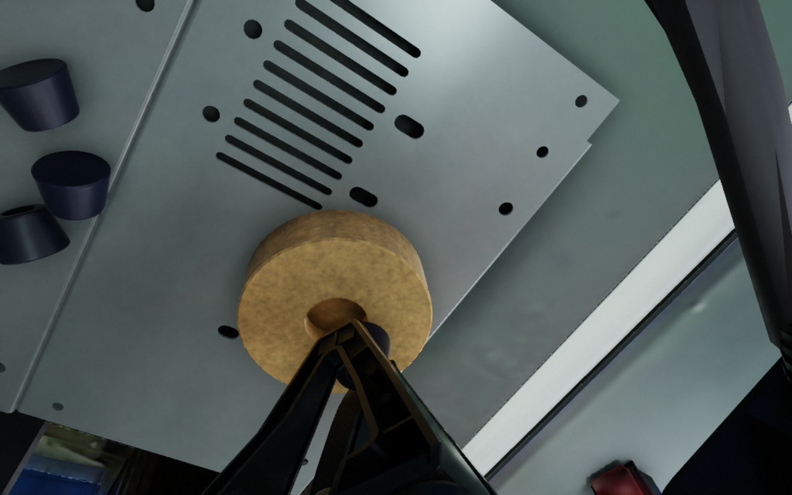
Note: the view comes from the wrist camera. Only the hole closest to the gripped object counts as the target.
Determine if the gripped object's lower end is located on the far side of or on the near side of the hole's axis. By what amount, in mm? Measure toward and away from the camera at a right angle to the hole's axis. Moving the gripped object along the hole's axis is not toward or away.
Far side, 2.6 mm
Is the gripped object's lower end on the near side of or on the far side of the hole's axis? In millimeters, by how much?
Far side, 2.6 mm
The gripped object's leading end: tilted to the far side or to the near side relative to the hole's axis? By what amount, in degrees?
Near side, 1°
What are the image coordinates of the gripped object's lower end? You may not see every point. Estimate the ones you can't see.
(360, 344)
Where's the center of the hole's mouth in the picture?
(336, 323)
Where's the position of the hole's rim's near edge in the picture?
(335, 297)
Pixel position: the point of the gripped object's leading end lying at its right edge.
(390, 342)
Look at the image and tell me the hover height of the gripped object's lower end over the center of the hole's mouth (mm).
7.1 mm
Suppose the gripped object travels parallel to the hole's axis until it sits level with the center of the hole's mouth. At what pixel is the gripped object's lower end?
(359, 329)
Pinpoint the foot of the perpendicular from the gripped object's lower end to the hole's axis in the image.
(336, 338)
